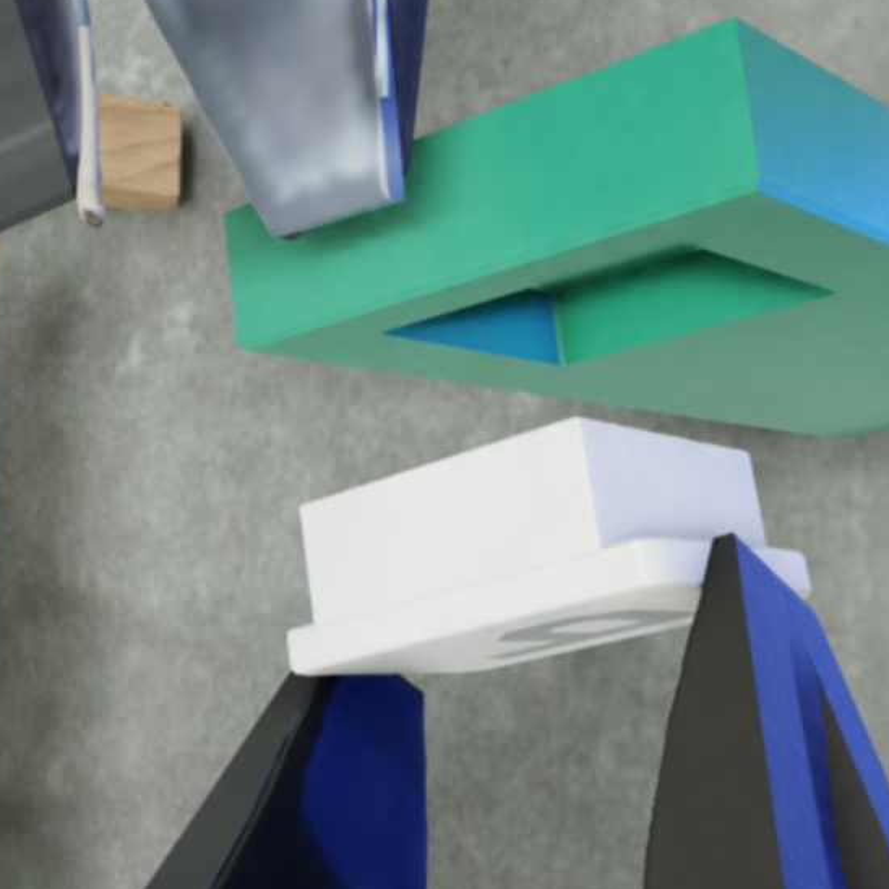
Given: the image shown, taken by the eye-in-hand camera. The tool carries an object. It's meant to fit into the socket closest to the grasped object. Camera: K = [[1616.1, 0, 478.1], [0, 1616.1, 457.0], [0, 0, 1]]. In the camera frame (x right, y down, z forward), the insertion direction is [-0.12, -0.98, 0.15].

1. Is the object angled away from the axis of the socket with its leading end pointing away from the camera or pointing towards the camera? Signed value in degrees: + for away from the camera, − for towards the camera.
4

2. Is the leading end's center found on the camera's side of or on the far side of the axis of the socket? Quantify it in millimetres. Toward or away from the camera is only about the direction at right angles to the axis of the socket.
12 mm to the camera's side

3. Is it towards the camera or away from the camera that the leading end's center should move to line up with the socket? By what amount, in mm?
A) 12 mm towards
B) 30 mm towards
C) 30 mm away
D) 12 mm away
D

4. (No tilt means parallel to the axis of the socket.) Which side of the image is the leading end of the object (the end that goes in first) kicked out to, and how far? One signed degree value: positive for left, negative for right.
2°

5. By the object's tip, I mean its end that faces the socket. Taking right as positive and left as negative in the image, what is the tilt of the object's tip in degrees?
-2°

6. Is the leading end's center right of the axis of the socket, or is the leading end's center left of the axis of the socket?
Left

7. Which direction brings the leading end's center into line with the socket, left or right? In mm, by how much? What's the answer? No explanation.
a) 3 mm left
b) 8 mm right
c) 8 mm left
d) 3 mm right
b
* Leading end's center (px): [527, 477]
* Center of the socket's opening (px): [613, 312]
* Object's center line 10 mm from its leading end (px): [550, 620]
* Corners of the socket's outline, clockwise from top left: [379, 333], [682, 241], [838, 292], [562, 365]
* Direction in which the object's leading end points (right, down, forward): [-0.15, -0.96, 0.22]
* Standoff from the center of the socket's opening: 14 mm
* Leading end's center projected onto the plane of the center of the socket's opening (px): [503, 286]
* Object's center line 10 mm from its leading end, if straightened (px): [546, 622]
